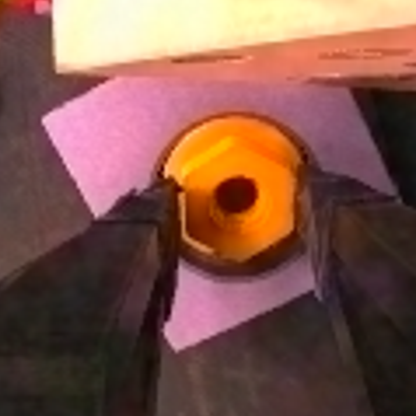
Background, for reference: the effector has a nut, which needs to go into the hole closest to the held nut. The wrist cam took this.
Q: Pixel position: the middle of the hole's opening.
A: (237, 201)

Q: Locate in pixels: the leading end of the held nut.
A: (235, 188)

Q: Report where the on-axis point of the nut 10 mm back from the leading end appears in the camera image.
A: (238, 201)

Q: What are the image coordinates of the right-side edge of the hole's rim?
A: (319, 187)

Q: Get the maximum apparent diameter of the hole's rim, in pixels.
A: 166 px

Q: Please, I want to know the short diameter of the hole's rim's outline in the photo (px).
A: 158 px

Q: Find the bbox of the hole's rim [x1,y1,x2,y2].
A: [153, 119, 319, 277]

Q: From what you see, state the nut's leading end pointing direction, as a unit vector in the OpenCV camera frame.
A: [-0.01, -0.20, 0.98]

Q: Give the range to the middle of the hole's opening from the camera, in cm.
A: 16.8 cm

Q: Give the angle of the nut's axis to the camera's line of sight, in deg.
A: 17°

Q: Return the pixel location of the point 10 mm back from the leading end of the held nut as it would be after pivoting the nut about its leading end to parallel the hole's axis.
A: (237, 200)

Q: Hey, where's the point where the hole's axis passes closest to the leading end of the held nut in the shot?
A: (237, 204)

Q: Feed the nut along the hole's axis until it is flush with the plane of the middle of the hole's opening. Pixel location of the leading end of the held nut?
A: (234, 184)

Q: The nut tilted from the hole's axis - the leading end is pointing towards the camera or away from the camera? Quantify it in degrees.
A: towards, 1°

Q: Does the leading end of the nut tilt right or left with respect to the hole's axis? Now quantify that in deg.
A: left, 1°

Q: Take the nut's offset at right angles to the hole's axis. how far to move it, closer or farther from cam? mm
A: farther, 4.2 mm

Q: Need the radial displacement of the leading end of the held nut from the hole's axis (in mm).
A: 4.2 mm
